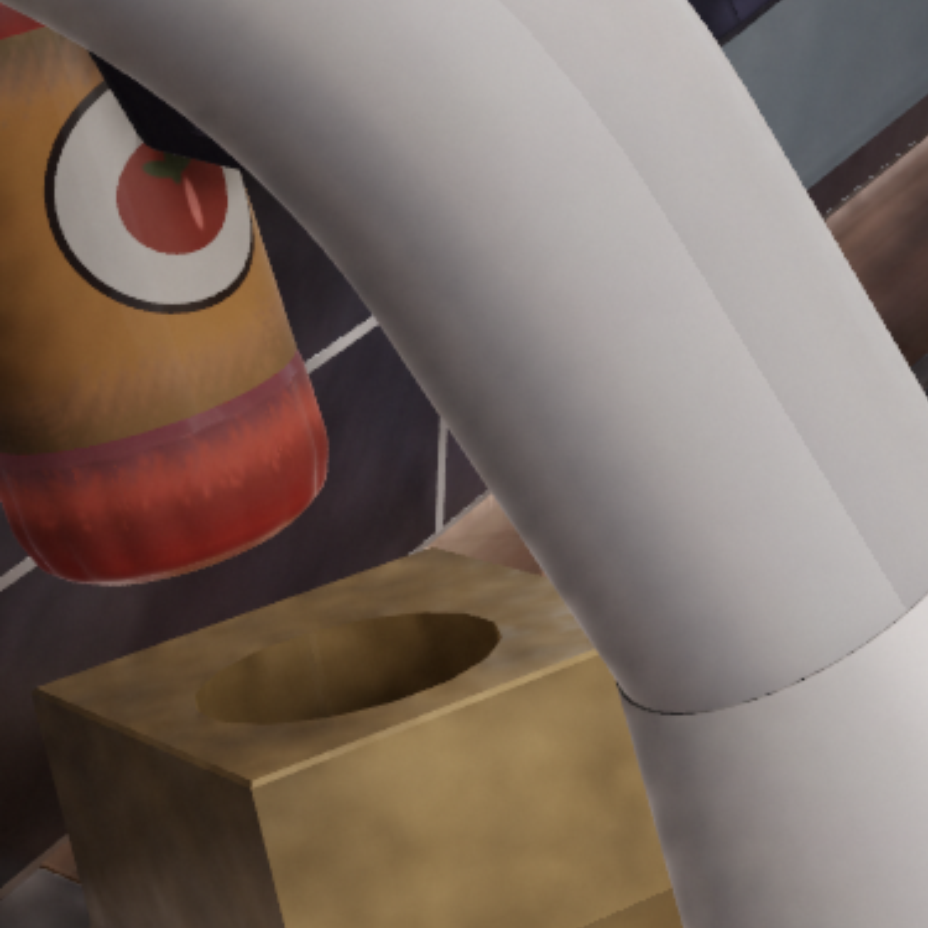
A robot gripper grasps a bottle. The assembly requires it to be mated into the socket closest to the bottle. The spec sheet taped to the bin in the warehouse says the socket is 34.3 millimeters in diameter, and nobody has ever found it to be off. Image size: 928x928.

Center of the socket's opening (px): [348, 666]
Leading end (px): [190, 538]
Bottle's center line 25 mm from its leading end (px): [115, 314]
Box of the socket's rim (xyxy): [195, 612, 501, 723]
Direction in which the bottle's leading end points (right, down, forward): [0.24, 0.91, 0.32]
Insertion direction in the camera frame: [0.18, 0.95, 0.27]
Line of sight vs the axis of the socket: 73.5°
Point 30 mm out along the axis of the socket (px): [288, 408]
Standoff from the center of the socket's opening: 22 mm
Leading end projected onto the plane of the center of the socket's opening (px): [238, 735]
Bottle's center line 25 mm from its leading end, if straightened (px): [133, 307]
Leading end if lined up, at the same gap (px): [304, 477]

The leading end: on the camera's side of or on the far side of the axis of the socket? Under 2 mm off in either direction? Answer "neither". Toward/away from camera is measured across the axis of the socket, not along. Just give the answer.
Camera's side

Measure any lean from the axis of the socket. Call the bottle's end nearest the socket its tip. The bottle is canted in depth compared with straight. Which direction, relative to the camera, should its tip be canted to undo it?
Toward the camera

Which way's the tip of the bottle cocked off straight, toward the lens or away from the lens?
Away

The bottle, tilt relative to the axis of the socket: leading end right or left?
Right

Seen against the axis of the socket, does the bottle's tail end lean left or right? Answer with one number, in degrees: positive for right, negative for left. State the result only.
-4.4
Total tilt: 5.1°
